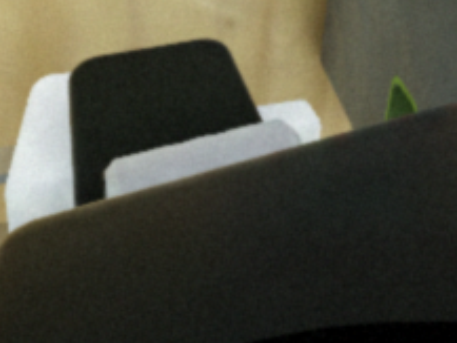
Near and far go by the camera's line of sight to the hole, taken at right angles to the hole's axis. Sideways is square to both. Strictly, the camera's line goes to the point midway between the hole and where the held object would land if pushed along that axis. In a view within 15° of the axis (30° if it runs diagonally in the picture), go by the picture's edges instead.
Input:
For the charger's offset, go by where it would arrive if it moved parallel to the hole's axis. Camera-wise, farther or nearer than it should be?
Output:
Nearer
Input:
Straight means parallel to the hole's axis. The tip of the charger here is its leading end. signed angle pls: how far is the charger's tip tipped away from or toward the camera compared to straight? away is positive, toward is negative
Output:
+4°
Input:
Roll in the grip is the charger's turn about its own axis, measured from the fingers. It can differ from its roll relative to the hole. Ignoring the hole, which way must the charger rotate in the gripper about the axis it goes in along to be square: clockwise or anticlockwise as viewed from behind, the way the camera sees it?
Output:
clockwise
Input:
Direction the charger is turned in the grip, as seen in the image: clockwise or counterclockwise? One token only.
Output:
counterclockwise
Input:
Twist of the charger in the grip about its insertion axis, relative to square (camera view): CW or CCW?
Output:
CCW
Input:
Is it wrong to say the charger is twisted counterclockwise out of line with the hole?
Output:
No
